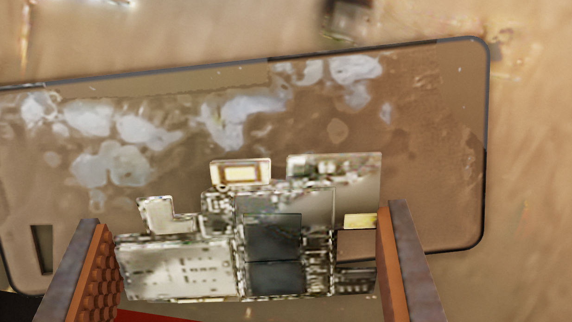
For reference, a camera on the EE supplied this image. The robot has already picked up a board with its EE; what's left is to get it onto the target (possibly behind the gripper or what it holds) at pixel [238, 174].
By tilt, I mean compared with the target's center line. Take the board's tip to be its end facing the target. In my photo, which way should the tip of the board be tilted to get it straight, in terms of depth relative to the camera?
Away from the camera

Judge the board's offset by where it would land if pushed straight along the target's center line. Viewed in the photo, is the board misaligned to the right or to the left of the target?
Right

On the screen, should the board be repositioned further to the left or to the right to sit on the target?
It should be repositioned further to the left.
